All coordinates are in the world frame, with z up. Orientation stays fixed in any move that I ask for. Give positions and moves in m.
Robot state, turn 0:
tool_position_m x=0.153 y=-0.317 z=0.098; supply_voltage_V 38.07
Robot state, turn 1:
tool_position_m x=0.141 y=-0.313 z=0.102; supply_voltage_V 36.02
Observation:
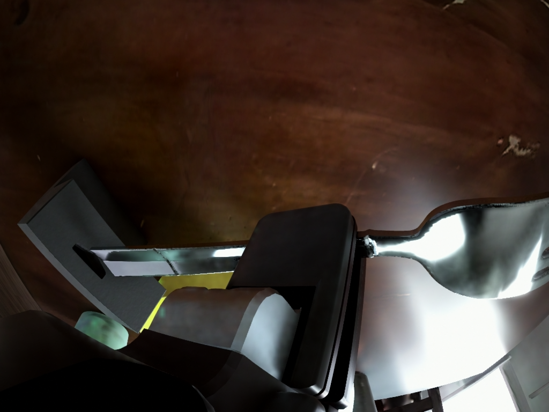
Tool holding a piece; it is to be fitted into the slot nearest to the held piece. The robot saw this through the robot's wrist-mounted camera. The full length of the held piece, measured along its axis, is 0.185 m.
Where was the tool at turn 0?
x=0.153 y=-0.317 z=0.098
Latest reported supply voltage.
36.02 V
